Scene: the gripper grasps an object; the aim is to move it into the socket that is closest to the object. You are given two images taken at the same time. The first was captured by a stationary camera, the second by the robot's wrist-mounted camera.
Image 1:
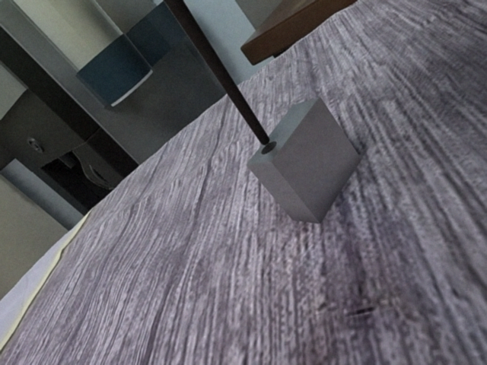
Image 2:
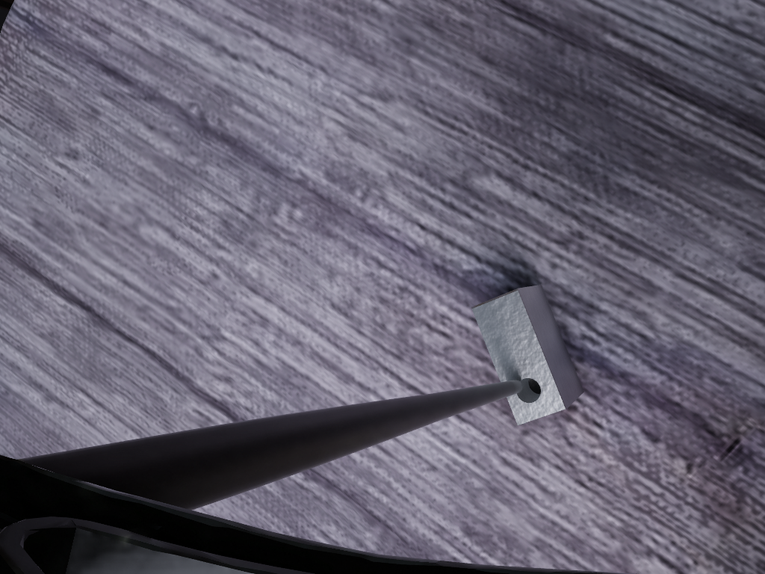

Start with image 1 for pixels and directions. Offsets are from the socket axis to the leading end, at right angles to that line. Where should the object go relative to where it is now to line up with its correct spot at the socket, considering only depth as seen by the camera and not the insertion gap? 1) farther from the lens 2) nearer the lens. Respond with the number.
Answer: 2

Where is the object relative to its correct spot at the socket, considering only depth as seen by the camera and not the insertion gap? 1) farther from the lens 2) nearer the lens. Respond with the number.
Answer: 1

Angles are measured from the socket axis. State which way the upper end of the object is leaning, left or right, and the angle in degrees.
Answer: Right, 4.6 degrees
